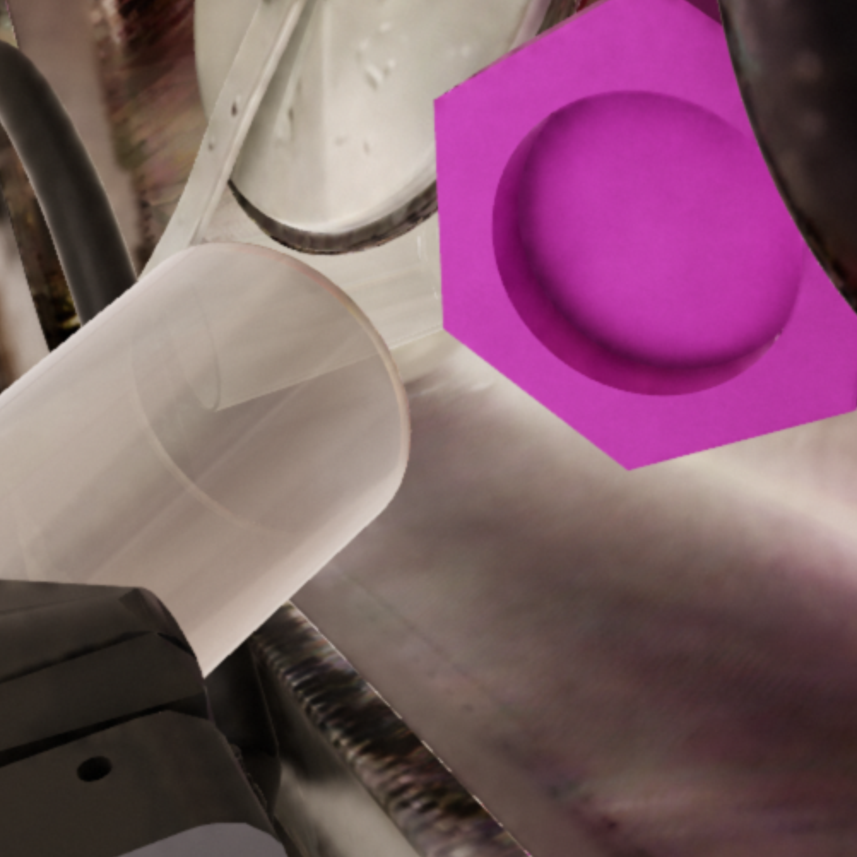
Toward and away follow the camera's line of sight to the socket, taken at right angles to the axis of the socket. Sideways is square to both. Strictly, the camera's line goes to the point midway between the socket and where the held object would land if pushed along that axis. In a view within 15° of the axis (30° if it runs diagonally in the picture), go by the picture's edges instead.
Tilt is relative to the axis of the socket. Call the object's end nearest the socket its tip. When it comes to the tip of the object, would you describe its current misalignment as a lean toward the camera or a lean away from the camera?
Away

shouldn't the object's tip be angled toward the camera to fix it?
yes

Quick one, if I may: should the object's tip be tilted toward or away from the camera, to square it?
Toward

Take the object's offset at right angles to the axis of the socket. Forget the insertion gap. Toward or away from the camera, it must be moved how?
Toward the camera

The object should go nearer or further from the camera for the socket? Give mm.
Nearer, 32.2 mm.

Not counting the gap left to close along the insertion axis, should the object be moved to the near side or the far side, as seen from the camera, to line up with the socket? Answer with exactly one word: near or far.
near

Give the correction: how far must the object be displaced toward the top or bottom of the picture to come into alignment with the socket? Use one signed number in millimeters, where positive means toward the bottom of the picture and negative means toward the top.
+27.5 mm

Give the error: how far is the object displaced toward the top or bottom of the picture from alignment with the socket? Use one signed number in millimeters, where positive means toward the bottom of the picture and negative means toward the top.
-27.5 mm
